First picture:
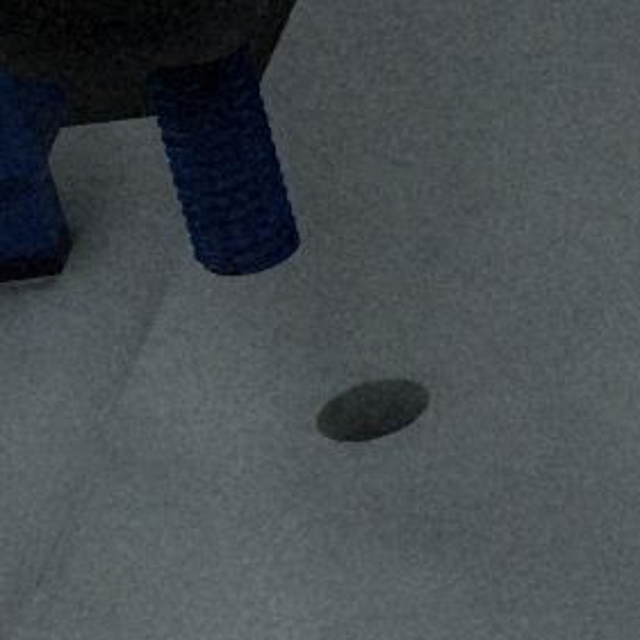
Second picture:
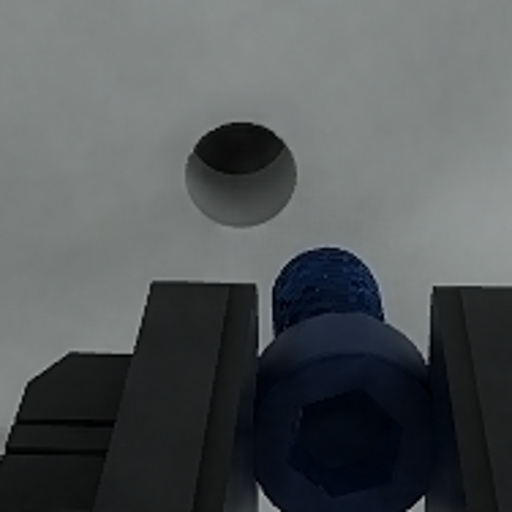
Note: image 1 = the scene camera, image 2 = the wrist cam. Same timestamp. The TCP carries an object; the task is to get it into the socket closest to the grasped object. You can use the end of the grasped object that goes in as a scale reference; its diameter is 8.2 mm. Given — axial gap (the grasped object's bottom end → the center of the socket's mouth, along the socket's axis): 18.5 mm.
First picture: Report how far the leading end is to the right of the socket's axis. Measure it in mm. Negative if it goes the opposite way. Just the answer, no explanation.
-5.7
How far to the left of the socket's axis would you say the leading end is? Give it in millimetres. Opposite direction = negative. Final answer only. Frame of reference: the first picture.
5.7
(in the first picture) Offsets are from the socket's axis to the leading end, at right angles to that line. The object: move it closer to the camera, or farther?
Farther
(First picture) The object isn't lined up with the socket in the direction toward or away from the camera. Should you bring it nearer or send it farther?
Farther
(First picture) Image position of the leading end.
[248, 250]
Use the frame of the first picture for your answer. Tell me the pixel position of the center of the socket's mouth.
[372, 408]
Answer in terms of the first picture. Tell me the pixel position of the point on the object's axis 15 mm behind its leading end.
[199, 79]
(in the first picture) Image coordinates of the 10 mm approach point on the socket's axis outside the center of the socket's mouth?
[340, 299]
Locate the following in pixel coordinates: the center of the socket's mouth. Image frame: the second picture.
[240, 175]
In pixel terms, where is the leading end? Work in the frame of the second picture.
[325, 298]
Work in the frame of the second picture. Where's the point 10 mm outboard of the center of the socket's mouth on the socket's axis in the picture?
[243, 215]
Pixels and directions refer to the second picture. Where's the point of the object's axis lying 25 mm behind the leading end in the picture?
[343, 430]
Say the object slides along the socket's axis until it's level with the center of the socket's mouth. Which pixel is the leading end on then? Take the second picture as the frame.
[314, 218]
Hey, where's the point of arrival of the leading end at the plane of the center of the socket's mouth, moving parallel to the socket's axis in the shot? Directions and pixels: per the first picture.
[309, 455]
